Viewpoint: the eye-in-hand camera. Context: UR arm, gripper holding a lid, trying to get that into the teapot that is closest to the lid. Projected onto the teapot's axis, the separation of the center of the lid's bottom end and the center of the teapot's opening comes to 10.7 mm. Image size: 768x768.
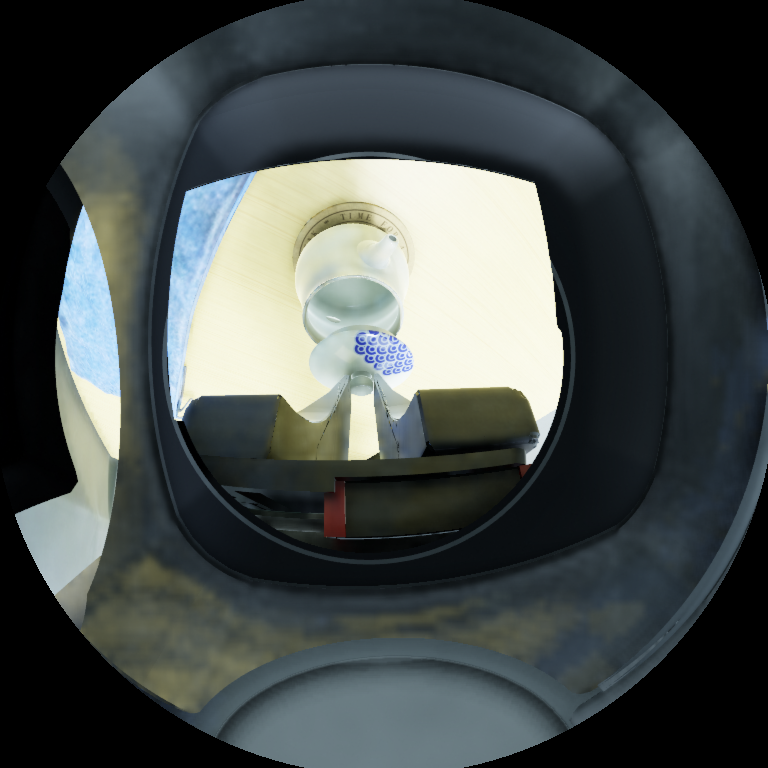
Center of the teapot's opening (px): (353, 320)
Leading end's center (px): (361, 352)
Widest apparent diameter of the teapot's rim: 95 px
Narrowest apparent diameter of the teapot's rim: 75 px
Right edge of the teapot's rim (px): (401, 317)
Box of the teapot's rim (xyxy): [305, 278, 400, 353]
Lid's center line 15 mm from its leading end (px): (361, 372)
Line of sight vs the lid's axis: 51°
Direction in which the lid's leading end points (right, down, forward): [-0.05, -0.84, 0.54]
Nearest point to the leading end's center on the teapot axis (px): (353, 331)
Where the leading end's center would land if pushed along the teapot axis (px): (360, 341)

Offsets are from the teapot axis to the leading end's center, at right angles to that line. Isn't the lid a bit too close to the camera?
No

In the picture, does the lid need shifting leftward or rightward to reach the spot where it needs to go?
It needs shifting leftward.

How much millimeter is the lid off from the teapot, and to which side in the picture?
4 mm to the right

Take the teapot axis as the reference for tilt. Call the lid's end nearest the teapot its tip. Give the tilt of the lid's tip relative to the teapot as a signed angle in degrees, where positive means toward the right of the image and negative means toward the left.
+3°

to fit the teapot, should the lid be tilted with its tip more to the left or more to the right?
left

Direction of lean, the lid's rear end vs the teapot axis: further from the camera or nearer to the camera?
Further
